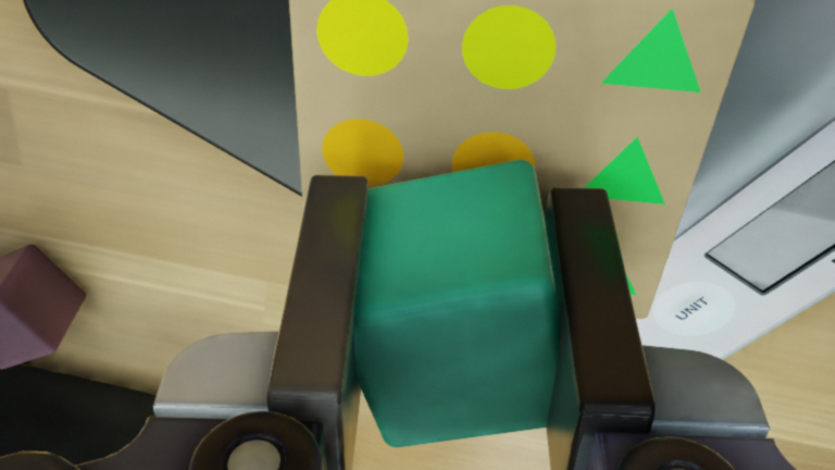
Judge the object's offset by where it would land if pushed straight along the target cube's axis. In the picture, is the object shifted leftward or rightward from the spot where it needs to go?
It's shifted leftward.

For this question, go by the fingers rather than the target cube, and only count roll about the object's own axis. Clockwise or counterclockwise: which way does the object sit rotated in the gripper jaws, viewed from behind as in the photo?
Counterclockwise

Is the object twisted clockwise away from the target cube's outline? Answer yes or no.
No

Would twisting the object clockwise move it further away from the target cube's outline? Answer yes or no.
No

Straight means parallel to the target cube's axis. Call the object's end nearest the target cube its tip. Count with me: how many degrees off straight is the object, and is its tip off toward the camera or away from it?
2 degrees, away from the camera.

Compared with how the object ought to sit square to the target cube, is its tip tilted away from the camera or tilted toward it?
Away from the camera

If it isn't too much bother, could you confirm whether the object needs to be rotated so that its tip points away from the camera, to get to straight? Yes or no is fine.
No

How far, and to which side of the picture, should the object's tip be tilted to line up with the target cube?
5° to the right

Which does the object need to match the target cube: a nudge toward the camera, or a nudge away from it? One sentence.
It needs a nudge toward the camera.
